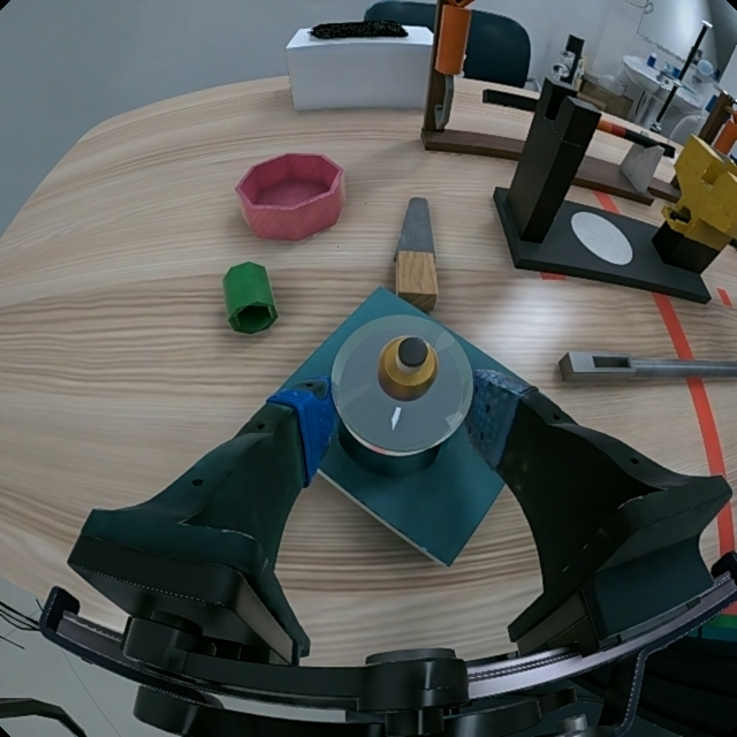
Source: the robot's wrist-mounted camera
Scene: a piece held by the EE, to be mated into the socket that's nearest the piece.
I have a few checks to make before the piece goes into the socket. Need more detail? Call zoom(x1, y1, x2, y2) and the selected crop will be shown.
zoom(280, 260, 540, 520)
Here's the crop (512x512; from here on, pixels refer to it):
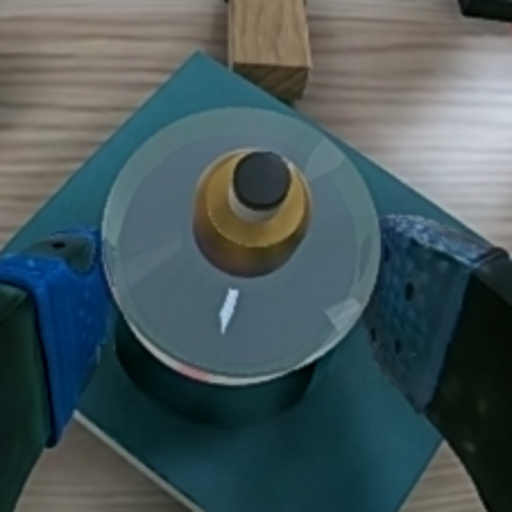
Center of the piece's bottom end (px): (233, 264)
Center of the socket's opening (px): (225, 309)
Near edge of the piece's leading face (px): (203, 380)
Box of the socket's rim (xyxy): [108, 205, 340, 425]
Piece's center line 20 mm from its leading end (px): (242, 237)
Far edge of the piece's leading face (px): (260, 156)
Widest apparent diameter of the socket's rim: 233 px
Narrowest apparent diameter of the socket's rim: 219 px
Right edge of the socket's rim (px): (338, 336)
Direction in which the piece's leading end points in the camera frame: [0.01, 0.29, 0.96]
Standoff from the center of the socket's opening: 9.6 mm
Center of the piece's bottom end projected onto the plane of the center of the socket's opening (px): (229, 283)
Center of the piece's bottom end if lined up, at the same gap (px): (229, 292)
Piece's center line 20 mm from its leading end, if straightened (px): (245, 217)
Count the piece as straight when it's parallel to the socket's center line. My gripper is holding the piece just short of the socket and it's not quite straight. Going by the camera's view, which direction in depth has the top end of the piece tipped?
Toward the camera
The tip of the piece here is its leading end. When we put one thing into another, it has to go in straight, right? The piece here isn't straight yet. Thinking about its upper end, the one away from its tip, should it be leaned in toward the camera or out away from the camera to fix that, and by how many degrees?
Out away from the camera, 10 degrees.
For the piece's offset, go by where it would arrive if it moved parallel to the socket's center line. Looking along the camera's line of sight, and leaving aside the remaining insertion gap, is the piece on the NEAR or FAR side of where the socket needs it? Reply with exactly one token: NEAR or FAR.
FAR
